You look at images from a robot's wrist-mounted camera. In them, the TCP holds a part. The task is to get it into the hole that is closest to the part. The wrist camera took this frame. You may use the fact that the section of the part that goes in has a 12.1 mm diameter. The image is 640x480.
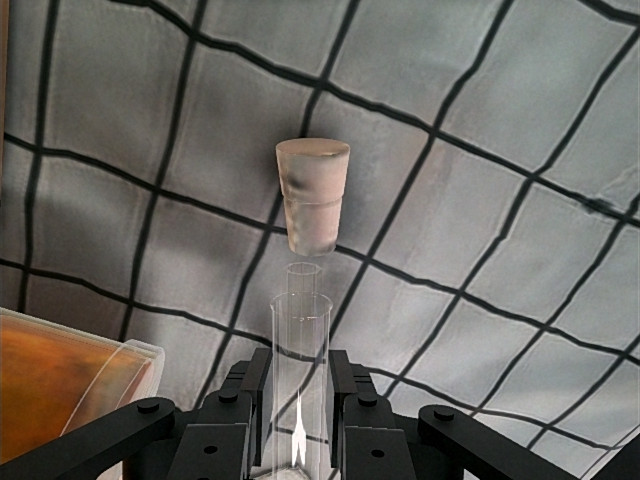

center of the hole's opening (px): x=312, y=246
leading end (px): x=302, y=268
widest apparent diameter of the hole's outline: 42 px
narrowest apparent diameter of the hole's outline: 18 px
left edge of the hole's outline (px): x=291, y=246
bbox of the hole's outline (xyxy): [291, 237, 333, 255]
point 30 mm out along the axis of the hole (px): x=312, y=323
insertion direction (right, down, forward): [0.01, -0.90, -0.43]
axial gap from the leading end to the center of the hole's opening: 8.2 mm
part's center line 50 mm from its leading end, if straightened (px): x=303, y=383
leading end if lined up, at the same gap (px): x=312, y=268
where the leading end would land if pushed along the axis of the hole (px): x=302, y=245
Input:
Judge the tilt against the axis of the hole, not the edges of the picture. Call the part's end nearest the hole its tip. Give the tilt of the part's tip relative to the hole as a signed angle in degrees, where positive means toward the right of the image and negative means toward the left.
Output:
+2°
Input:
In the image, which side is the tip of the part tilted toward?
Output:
Right
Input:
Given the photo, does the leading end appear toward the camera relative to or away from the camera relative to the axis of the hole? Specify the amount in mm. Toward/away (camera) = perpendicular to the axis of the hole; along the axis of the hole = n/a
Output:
away, 0.2 mm
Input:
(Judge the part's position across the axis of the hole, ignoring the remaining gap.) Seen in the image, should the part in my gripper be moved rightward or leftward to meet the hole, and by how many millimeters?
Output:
Rightward, 3.3 mm
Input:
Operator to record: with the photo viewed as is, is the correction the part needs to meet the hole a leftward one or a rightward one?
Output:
Rightward
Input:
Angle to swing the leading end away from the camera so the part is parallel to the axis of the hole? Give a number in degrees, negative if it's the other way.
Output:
-10
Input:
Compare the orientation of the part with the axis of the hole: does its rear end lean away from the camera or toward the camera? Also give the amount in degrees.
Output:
toward, 10°
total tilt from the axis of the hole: 10°
